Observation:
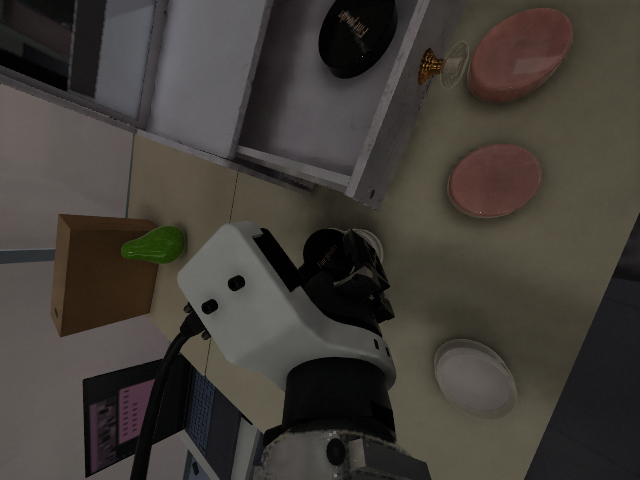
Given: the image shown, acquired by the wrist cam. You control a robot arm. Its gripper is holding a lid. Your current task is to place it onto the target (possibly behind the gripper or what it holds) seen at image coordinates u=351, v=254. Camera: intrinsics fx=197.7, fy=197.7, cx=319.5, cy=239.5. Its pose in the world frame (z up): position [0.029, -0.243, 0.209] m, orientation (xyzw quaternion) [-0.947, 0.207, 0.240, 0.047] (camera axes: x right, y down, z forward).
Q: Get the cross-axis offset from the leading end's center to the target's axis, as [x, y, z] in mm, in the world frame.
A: [17.3, -8.6, 0.0]

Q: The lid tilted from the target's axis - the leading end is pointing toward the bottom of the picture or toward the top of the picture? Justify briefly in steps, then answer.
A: Leading end at (331, 253)
10 mm back along its center line: (328, 255)
If it were straight, that would be at (326, 254)
The difference has a component of 1.2 px toward the bottom of the picture
At about 1.05 px/mm, that's 1.2 / 1.05 = 1.1 mm
Its back end leans asin(1.1 / 10) = 6° that way, so its leading end points toward the top of the picture
So: Up

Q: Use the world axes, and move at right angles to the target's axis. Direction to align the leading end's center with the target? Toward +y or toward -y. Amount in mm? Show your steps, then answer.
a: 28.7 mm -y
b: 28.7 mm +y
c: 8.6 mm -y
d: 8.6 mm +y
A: Move toward the bottom of the picture ≈ 4.8 mm, along [-0.21, -0.98, 0.00]
Move further from the camera ≈ -18.7 mm, along [-0.98, 0.21, 0.00]
y: 4.8 × -0.98 + -18.7 × 0.21 = -8.6 mm
So: c

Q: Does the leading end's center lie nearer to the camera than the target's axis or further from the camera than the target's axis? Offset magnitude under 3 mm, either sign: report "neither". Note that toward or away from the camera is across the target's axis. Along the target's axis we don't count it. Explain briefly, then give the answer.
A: Leading end at (331, 253), target at (351, 254)
Gap along the axis ≈ 6.2 mm
Pushed straight on, it lands at (333, 253)
Its miss has a component of 17.3 px further from the camera
Scale that way ≈ 0.93 px/mm
Offset = 17.3 / 0.93 = 18.6 mm
So: Further

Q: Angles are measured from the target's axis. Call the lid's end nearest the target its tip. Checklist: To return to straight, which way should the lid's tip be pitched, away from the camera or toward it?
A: The tip should be pitched 6° toward the camera.

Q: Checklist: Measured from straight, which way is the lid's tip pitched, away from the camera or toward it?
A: The tip is pitched 6° away from the camera.

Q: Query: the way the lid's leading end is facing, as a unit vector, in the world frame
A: [-0.08, 0.14, -0.99]

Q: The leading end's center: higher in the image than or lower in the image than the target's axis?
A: Higher

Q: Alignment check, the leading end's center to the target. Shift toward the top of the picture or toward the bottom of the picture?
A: Down

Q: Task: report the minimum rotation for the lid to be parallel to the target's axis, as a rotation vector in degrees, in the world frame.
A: [-8, -4, 0]
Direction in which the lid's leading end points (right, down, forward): [0.36, -0.10, 0.93]
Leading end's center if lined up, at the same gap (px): (349, 255)
